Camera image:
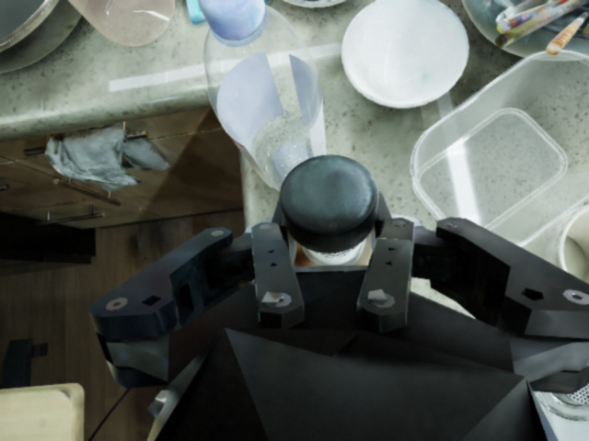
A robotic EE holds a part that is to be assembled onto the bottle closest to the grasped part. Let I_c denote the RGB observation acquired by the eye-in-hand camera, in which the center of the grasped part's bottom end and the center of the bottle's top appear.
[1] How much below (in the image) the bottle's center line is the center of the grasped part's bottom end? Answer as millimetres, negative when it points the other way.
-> -0.2

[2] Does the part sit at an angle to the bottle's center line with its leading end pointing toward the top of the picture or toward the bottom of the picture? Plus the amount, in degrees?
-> 22 degrees down

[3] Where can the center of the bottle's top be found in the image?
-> (331, 222)

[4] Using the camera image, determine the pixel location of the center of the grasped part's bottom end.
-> (329, 211)

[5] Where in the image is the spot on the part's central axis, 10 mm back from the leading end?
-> (328, 199)

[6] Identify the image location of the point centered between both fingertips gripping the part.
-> (330, 210)

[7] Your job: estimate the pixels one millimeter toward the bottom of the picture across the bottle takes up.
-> 1.9

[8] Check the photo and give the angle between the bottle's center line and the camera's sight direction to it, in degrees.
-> 9

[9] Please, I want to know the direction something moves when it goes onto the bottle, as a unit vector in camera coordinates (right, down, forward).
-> [0.12, 0.17, 0.98]

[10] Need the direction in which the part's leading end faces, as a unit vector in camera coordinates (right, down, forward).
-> [0.13, 0.52, 0.85]

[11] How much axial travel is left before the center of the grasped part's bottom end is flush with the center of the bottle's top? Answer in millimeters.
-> Can't tell exactly from nearly end-on: roughly 15 to 35 mm. A look from the side would settle it.

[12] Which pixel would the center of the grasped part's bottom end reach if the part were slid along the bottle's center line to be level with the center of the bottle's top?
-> (330, 222)

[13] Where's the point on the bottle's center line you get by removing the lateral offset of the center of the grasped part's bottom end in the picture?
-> (331, 212)
